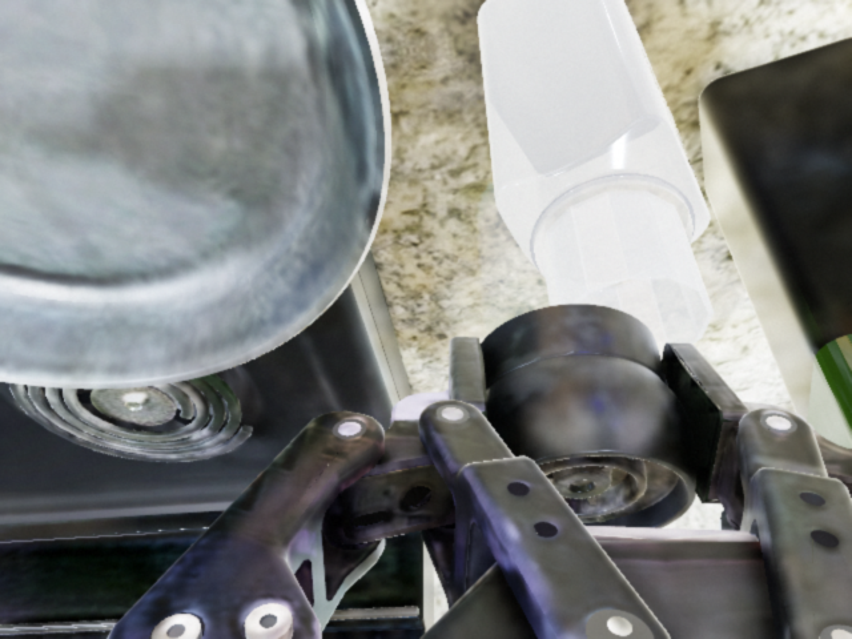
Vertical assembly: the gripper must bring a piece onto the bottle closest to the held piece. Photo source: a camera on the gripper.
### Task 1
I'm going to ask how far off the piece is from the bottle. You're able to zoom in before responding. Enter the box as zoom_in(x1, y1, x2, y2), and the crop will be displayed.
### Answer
zoom_in(360, 120, 800, 560)
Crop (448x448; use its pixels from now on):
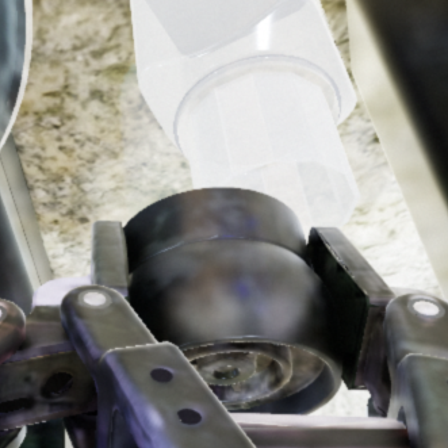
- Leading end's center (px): x=207, y=247
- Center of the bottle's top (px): x=277, y=209
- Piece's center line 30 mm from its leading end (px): x=223, y=354
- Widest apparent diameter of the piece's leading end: 189 px
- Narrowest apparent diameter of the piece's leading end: 110 px
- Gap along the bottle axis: 0.012 m
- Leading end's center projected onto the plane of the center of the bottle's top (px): x=201, y=212
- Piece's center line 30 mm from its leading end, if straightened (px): x=224, y=355
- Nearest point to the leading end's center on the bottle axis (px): x=286, y=245
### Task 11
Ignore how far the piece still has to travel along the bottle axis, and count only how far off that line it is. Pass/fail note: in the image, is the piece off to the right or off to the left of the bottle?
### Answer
Off to the left
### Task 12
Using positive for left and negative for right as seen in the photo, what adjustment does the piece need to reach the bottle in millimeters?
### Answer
-19 mm
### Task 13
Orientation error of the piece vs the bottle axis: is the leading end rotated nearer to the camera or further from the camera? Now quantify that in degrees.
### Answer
Further, 1°
